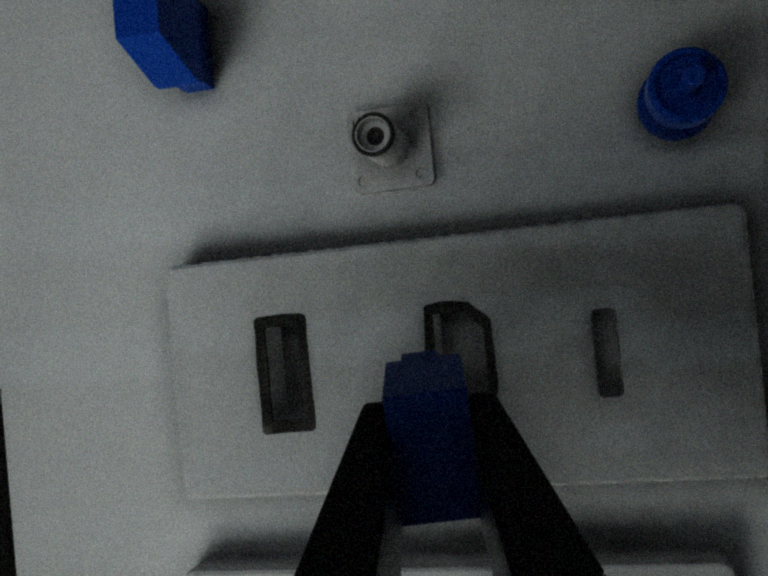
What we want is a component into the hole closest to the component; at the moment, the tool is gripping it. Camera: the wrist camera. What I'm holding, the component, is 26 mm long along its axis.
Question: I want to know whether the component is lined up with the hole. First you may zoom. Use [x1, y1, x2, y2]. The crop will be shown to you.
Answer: [290, 270, 560, 540]
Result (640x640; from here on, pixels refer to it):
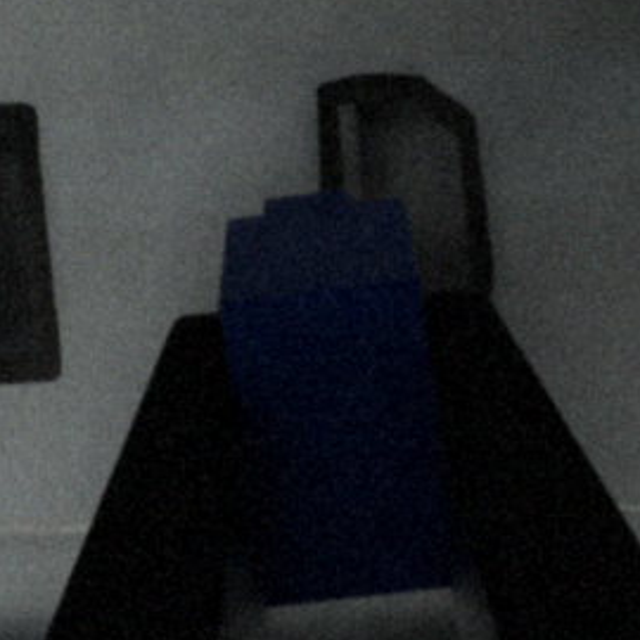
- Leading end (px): [331, 295]
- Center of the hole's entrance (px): [401, 209]
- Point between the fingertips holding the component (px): [314, 342]
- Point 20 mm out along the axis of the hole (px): [366, 235]
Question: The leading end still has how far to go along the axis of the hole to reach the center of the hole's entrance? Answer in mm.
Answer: Hard to tell when looking along the axis: about 7 to 24 mm. A look from the side would help.
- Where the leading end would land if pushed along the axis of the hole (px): [357, 273]
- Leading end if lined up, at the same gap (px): [379, 226]
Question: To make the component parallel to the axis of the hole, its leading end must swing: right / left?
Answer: Right
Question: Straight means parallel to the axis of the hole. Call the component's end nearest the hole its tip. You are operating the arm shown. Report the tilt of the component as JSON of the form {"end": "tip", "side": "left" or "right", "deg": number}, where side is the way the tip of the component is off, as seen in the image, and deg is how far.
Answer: {"end": "tip", "side": "left", "deg": 10}
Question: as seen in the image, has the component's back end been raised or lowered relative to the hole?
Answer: it's been lowered.
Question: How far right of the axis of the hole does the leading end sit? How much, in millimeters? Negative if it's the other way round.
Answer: -3.7
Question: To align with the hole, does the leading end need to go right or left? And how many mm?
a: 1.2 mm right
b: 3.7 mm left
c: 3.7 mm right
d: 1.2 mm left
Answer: c
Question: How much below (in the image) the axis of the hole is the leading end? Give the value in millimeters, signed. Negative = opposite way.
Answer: 5.4
